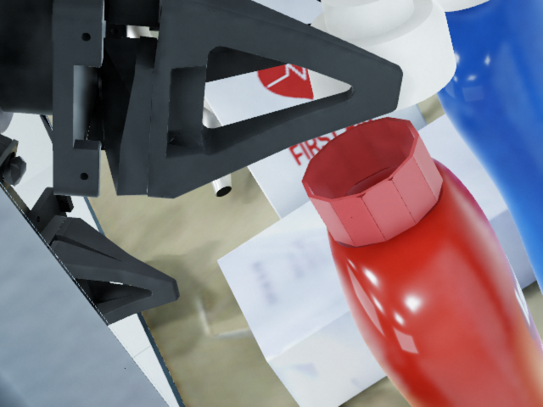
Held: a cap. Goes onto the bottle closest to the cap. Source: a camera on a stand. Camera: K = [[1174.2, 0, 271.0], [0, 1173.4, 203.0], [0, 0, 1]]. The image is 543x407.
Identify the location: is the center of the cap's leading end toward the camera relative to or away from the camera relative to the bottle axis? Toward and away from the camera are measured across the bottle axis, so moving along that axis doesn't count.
Away
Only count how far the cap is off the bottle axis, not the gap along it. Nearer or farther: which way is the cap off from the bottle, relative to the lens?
Farther
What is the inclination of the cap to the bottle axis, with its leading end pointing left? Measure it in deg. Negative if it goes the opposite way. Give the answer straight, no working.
13
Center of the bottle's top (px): [359, 158]
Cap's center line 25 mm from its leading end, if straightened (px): [351, 16]
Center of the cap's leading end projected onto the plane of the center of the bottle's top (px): [396, 102]
